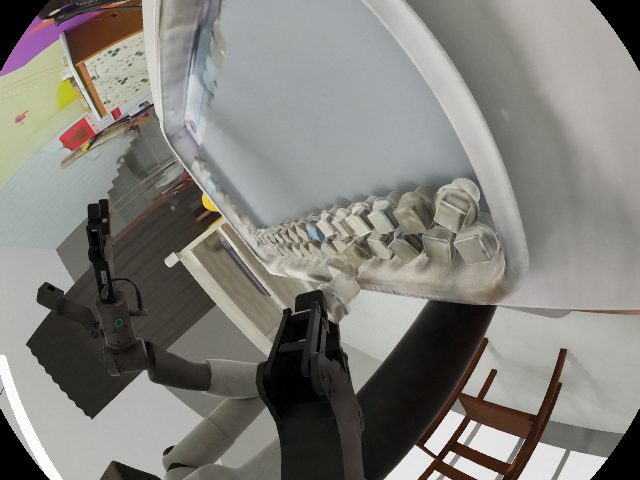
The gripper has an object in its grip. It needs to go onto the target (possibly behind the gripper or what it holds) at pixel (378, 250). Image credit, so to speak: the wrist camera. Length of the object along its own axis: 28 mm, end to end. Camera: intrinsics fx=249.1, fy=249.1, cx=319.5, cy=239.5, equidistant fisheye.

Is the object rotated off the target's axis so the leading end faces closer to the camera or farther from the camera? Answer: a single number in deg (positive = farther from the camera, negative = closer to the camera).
0
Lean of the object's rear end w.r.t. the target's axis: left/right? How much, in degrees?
right, 2°
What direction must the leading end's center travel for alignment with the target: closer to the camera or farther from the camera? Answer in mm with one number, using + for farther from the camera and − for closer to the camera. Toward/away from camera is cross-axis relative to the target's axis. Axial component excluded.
3.9
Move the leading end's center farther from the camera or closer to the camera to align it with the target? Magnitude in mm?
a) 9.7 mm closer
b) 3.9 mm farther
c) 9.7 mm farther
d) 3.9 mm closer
b
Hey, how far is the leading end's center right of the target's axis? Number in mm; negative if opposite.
0.2
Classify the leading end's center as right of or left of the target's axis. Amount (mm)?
right, 0.2 mm
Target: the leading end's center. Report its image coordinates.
(349,281)
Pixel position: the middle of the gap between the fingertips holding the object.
(317,304)
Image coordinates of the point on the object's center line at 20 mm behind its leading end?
(331,302)
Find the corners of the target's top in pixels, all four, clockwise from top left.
(365,239), (384,243), (390,261), (372,256)
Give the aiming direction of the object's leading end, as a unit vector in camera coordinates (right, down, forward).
[0.66, -0.63, 0.41]
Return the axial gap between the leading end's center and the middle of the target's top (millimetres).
36.7 mm
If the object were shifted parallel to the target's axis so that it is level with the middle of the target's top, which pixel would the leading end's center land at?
(380,248)
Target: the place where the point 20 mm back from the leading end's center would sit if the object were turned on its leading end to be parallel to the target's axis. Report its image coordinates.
(330,302)
